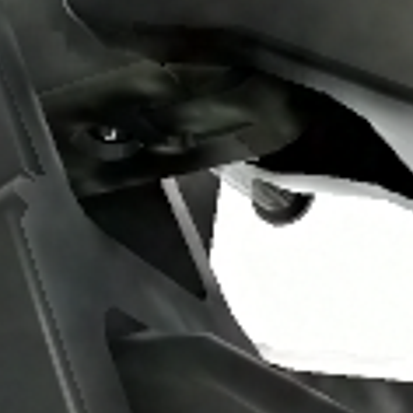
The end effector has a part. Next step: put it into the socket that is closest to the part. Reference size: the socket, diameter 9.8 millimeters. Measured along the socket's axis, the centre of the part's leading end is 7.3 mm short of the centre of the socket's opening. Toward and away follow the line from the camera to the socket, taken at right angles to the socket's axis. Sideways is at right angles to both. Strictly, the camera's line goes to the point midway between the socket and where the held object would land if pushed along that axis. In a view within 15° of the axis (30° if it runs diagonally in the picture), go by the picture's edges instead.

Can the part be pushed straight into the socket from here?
Not yet. Tilt the part's tail end 3 degrees toward the bottom of the picture and 3 degrees toward the viewer, pivoting on its leading end. Move the part 2.4 mm away from the viewer. Then slide it straight in.

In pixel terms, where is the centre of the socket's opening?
(283, 191)

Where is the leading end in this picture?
(277, 188)

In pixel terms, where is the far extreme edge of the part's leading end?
(258, 177)

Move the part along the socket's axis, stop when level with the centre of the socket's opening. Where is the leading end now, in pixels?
(294, 198)

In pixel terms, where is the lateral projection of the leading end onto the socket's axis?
(265, 181)
